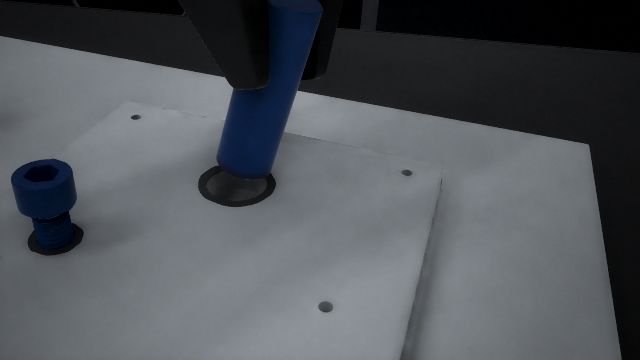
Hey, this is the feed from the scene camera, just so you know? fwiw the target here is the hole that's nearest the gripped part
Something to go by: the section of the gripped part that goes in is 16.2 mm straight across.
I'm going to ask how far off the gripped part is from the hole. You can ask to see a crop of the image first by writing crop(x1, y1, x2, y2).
crop(110, 0, 400, 290)
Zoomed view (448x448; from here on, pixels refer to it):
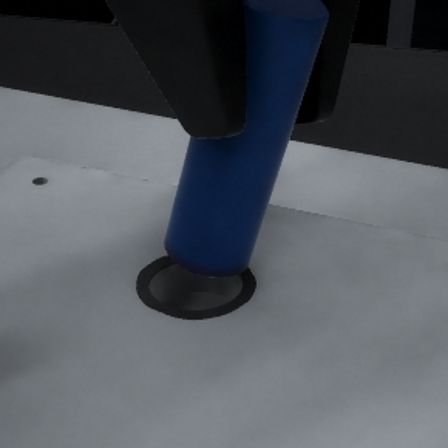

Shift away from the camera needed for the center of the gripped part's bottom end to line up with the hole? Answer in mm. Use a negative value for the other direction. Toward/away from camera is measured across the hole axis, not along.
-4

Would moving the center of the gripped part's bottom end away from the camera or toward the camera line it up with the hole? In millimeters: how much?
Toward, 4 mm

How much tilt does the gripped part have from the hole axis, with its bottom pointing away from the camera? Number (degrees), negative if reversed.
3

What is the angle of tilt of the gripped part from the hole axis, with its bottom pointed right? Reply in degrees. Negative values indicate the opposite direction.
-14

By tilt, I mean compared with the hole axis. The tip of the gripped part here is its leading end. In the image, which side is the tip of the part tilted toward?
Left

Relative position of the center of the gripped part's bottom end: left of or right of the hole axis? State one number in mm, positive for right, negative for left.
2

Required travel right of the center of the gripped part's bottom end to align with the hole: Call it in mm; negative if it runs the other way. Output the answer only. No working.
-2
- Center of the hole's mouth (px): (196, 282)
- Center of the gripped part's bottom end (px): (206, 252)
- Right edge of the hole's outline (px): (243, 282)
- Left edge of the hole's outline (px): (148, 283)
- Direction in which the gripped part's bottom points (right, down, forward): [-0.30, 0.77, 0.56]
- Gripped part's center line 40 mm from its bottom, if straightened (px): (204, 42)
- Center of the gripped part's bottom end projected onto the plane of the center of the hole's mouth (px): (207, 271)
